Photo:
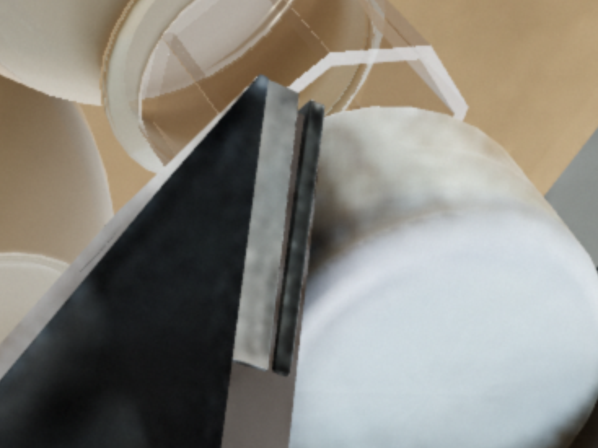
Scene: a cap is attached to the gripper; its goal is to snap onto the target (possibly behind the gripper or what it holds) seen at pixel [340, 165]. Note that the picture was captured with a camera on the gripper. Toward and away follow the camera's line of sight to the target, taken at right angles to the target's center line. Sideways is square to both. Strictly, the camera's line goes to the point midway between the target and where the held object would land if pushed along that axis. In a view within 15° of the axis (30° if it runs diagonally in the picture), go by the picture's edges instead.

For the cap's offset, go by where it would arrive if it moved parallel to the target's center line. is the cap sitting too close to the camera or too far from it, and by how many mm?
too far from the camera, 3 mm
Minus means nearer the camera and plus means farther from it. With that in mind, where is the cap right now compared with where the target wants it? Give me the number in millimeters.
+3 mm
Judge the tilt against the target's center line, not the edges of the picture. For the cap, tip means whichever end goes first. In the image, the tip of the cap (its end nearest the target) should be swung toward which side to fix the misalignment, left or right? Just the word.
left
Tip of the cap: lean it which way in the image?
Left
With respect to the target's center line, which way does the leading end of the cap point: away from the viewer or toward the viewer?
Away
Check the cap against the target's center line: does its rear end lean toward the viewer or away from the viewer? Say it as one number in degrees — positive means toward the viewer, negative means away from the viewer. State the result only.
21
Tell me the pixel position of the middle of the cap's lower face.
(364, 271)
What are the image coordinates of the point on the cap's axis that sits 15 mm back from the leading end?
(418, 370)
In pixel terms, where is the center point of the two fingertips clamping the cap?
(404, 247)
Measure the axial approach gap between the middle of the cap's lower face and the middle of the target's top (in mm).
8 mm
